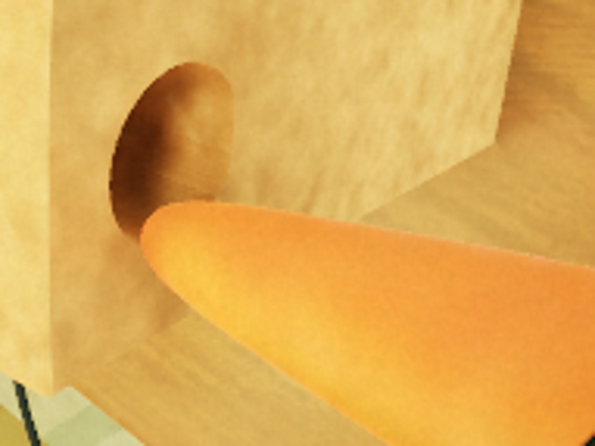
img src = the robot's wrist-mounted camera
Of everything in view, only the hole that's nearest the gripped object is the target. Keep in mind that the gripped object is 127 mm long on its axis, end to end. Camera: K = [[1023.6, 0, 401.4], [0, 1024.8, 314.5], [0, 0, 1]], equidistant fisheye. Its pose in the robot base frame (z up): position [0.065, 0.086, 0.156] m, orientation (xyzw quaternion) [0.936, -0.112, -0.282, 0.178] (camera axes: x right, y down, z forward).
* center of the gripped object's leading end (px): (148, 228)
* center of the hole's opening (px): (177, 156)
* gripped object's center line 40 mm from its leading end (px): (530, 385)
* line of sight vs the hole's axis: 54°
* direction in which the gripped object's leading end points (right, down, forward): [-0.88, -0.36, 0.31]
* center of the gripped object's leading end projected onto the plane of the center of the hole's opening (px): (148, 228)
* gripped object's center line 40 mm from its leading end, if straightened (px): (524, 386)

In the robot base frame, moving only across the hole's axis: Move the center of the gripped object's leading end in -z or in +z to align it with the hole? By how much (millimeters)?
-z, 4 mm

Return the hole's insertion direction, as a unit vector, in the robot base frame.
[-0.87, 0.49, 0.00]

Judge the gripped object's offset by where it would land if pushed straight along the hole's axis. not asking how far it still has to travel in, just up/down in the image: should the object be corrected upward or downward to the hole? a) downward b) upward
b

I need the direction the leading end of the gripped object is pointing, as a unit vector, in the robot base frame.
[-0.86, 0.51, 0.04]

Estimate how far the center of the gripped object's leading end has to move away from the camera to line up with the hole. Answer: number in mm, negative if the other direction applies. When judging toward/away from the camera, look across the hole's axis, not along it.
0

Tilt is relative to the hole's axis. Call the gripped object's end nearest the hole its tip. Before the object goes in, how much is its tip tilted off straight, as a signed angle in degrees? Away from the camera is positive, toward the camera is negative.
-3°

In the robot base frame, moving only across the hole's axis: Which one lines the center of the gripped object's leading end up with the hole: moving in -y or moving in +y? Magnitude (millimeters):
+y, 5 mm
